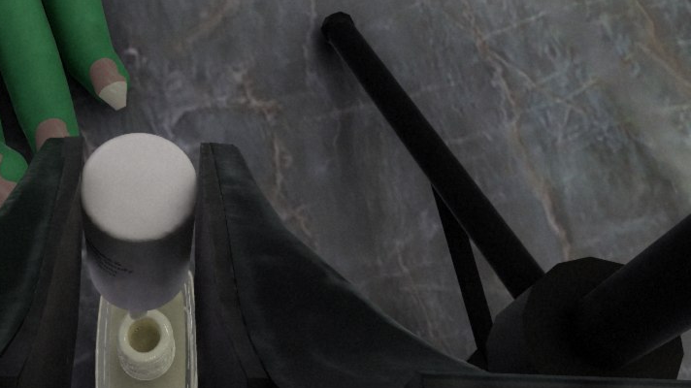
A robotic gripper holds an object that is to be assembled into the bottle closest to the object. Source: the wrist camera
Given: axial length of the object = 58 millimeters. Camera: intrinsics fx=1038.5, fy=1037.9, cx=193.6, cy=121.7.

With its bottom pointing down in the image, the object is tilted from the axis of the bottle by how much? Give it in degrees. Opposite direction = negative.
2
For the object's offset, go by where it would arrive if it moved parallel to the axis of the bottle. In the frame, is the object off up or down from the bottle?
down
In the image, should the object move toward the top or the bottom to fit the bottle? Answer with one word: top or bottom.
top
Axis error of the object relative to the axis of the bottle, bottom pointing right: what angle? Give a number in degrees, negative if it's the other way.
-1
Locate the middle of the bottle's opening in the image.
(144, 334)
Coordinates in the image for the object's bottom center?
(139, 313)
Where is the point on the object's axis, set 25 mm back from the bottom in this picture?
(139, 267)
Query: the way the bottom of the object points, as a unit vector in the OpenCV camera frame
[-0.04, 0.45, 0.89]
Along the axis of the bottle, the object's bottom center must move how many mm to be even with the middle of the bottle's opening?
Unclear from nearly end-on: probably 3 to 24 mm. A look from the side would help.
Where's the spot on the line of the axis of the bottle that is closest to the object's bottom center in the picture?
(142, 308)
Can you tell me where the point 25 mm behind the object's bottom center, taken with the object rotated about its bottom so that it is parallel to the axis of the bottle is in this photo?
(136, 273)
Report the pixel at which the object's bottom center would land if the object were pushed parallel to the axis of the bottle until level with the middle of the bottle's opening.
(141, 339)
